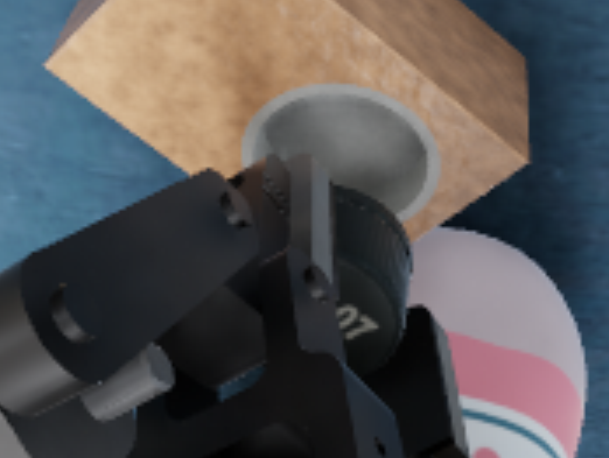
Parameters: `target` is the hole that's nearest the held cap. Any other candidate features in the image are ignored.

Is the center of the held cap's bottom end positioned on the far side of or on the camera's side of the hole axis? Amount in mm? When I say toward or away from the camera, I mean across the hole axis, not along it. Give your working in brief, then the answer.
Leading end at [325, 255], hole at [340, 163]
Gap along the axis ≈ 20.2 mm
Pushed straight in, it lands at [338, 180]
Its miss has a component of 17.1 px away from the camera
Scale that way ≈ 3.93 px/mm
Offset = 17.1 / 3.93 = 4.4 mm
Final answer: 4.4 mm to the far side
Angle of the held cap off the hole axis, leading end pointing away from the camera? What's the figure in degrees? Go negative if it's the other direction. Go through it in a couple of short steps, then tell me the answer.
If it were straight, the held cap would be seen about 46° from end-on
It's seen about 37° from end-on
Its tail end leans 46 - 37 = 9° towards the camera, so its leading end points away from the camera
Final answer: 9
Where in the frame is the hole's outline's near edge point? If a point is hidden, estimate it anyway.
[351, 94]
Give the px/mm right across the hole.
5.3
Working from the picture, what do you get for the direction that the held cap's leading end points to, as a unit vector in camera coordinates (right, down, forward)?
[0.15, -0.41, 0.90]
